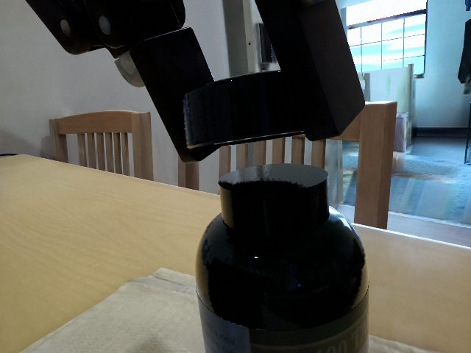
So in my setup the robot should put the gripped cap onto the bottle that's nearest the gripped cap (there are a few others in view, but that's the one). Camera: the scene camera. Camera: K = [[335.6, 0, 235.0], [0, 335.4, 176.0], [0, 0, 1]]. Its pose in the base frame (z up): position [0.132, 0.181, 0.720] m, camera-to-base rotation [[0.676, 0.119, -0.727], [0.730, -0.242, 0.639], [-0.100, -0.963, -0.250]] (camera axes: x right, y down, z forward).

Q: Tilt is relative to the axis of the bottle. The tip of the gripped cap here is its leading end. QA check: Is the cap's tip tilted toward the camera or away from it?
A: The tip is tilted 10° toward the camera.

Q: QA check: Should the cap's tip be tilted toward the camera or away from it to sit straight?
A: The tip should be tilted 10° away from the camera.

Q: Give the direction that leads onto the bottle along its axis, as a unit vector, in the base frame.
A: [0.00, 0.00, -1.00]

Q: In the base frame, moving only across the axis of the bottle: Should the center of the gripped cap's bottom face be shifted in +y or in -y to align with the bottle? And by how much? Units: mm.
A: 1 mm +y
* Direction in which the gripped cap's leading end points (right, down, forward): [0.14, 0.99, 0.07]

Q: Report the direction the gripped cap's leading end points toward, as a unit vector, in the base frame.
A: [0.16, -0.09, -0.98]

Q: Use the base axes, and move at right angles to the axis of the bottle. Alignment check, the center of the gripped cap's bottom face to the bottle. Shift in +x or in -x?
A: +x

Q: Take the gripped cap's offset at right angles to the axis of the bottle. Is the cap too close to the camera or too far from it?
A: Too far

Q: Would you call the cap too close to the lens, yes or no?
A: No
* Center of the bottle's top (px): (271,176)

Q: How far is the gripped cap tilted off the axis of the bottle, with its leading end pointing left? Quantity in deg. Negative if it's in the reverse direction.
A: -3

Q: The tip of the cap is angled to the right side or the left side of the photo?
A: It is angled to the right side.

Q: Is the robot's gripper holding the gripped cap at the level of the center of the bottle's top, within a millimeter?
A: No
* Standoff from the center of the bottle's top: 10 mm
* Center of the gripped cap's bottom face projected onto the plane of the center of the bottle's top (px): (261,175)
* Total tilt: 11°
